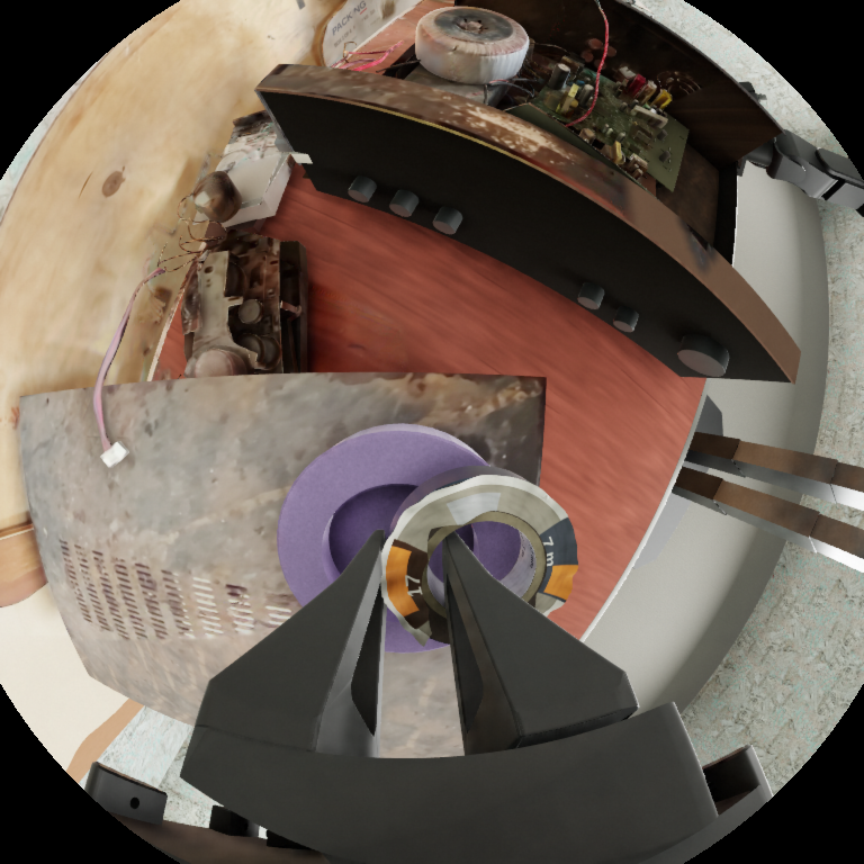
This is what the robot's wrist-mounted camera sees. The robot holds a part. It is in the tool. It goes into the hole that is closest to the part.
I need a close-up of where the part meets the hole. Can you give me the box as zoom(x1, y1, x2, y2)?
zoom(250, 290, 720, 760)
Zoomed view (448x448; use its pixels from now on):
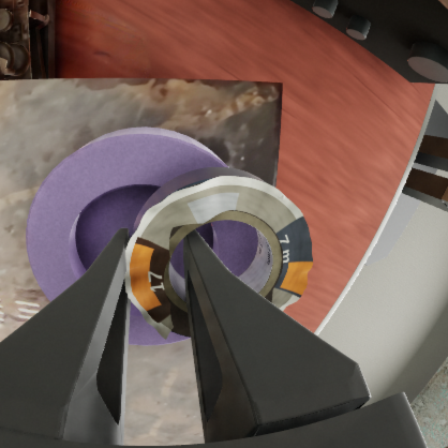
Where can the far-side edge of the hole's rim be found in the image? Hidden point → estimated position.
[153, 316]
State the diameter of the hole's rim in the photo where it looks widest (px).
150
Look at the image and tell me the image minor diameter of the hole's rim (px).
131
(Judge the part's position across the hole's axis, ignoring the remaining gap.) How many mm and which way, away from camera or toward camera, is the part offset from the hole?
6.8 mm toward the camera.
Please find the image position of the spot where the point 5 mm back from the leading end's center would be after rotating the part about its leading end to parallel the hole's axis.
[216, 252]
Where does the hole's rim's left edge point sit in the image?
[70, 262]
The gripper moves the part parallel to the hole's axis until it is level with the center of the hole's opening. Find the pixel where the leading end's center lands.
[208, 233]
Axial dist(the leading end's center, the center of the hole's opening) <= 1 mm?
no
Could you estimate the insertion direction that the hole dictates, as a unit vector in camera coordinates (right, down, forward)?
[-0.05, -0.11, 0.99]
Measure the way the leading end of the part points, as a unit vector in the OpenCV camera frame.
[-0.04, -0.09, 1.00]
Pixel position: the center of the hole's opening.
[142, 257]
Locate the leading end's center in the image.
[213, 246]
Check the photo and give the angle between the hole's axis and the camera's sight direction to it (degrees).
28
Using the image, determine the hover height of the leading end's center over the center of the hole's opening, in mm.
12.6
